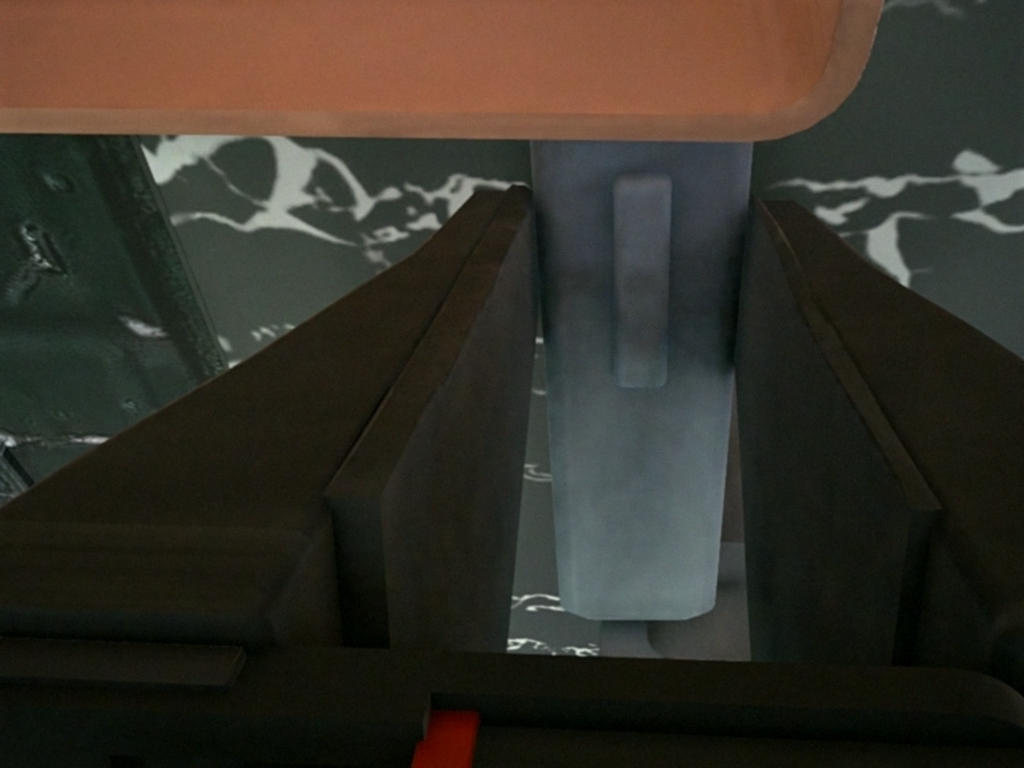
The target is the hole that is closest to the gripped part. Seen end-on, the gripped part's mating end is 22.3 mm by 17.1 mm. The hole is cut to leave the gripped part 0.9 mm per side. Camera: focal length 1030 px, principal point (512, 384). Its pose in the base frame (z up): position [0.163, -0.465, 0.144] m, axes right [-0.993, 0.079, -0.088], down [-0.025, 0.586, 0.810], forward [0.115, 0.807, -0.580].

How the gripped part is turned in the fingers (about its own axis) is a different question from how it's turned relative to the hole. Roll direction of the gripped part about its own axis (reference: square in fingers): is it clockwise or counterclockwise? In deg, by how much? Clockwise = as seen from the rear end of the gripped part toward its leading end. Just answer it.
2.4 degrees counterclockwise
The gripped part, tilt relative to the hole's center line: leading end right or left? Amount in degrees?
3.5 degrees right
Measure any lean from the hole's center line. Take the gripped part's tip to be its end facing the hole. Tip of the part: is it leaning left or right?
Right.
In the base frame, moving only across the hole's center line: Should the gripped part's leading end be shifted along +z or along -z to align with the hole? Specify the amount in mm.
0.1 mm -z
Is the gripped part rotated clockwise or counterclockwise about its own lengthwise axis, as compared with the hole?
counterclockwise
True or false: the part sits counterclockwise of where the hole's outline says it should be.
True.
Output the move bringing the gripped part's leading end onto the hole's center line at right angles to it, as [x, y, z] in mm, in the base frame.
[-13.8, 0.0, -0.1]
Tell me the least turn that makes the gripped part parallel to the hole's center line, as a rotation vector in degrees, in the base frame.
[-21, 0, -1]
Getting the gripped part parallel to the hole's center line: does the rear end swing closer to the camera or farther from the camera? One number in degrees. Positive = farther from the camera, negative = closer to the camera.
-21.0
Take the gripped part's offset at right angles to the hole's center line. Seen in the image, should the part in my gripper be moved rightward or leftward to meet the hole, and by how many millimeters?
Rightward, 13.7 mm
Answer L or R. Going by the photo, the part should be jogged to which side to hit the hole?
R
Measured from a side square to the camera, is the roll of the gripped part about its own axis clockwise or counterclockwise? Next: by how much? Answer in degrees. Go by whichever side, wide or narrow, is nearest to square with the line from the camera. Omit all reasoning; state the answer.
2.9 degrees counterclockwise
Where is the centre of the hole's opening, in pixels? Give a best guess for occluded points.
(727, 599)
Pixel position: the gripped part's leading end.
(635, 586)
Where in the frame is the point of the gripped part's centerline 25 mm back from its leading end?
(636, 451)
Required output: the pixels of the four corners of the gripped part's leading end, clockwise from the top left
(568, 551), (698, 551), (708, 625), (567, 625)
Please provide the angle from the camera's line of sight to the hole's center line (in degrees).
25.0
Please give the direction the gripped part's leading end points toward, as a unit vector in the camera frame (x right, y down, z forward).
[0.06, 0.84, 0.54]
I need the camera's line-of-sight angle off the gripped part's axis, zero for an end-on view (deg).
46.1
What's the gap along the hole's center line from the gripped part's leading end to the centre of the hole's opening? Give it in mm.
3.0 mm
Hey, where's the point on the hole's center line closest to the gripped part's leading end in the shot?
(729, 590)
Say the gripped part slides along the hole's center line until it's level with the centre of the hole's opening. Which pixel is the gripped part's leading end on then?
(634, 595)
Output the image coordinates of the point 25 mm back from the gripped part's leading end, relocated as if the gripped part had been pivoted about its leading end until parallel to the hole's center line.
(638, 503)
